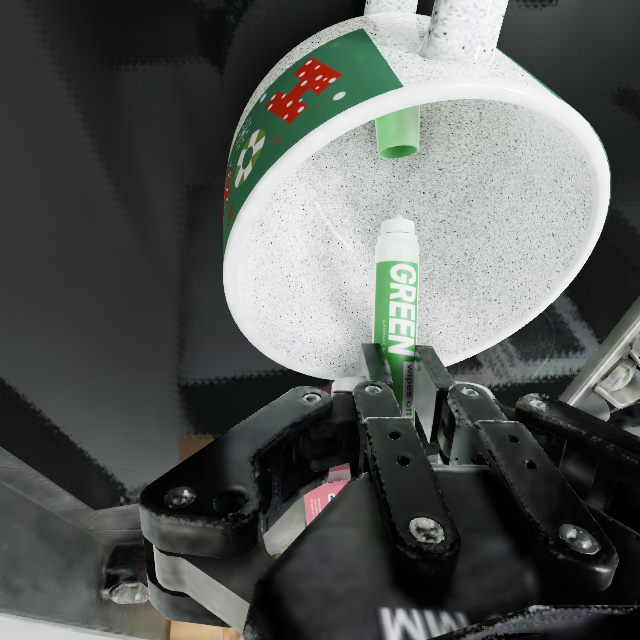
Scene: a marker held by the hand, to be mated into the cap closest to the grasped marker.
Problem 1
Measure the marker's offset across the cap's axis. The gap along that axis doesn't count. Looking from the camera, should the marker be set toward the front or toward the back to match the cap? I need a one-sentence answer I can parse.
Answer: It should be set toward the front.

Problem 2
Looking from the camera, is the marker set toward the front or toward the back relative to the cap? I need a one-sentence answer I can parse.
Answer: It is set toward the back.

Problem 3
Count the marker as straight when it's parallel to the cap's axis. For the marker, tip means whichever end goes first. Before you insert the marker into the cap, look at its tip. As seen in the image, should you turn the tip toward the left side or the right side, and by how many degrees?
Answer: The left side, 4 degrees

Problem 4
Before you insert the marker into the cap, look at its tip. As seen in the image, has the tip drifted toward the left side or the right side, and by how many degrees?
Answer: The right side, 4 degrees

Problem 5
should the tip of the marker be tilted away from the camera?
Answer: no

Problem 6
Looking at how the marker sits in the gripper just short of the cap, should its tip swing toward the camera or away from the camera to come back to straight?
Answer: Its tip should swing 7° toward the camera.
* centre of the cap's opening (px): [398, 151]
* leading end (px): [398, 214]
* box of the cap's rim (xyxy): [380, 145, 417, 157]
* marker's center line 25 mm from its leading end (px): [396, 274]
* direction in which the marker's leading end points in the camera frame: [0.04, -1.00, 0.05]

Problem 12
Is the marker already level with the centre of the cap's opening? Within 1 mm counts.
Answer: no
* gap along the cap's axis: 23 mm
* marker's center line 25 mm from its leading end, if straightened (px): [400, 275]
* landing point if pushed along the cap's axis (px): [395, 158]
